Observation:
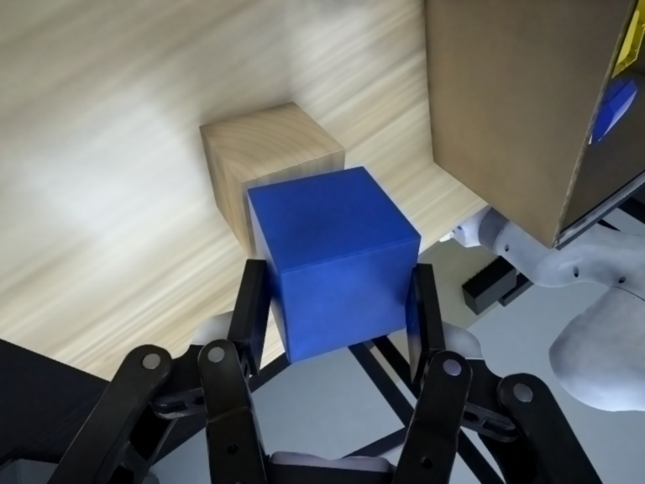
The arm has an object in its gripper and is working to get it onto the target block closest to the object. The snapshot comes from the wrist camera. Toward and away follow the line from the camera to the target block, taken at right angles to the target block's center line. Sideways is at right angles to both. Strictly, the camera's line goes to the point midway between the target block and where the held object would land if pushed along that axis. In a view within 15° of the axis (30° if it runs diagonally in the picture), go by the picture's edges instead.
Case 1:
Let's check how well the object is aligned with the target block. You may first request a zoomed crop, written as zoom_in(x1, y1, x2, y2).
zoom_in(140, 70, 440, 370)
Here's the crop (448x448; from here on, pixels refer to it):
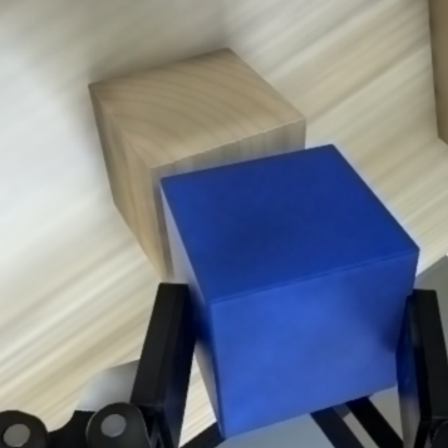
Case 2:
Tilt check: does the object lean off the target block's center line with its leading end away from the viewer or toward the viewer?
away
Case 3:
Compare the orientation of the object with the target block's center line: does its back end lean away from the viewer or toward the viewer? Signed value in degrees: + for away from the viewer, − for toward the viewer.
-10.0
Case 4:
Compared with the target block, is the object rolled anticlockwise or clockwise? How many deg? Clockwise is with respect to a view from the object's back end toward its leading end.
clockwise, 0.6°
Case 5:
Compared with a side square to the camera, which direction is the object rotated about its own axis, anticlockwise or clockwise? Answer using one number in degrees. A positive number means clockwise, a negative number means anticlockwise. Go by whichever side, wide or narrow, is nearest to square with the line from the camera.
19.4
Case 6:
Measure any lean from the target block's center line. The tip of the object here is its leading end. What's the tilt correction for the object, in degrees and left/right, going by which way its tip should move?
7.5° left
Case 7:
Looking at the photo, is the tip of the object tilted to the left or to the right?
To the right.
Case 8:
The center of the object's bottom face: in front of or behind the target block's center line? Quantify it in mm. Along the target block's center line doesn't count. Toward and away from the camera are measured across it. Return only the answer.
behind, 0.4 mm
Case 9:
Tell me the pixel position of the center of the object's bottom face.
(252, 230)
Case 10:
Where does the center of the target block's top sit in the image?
(235, 209)
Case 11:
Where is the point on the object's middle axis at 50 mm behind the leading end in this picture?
(314, 348)
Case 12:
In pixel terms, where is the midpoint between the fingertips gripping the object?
(297, 298)
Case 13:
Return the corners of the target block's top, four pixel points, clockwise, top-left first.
(147, 168), (308, 116), (301, 240), (168, 294)
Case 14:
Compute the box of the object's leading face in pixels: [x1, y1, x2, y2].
[158, 141, 333, 310]
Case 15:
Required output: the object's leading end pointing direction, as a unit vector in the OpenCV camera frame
[-0.33, -0.61, 0.72]
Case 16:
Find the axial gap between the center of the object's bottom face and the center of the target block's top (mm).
10.9 mm
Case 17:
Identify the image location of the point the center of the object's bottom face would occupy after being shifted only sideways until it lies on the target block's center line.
(252, 230)
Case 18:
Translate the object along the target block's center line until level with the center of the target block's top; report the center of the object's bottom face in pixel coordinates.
(235, 210)
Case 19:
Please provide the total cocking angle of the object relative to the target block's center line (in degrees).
12.5°
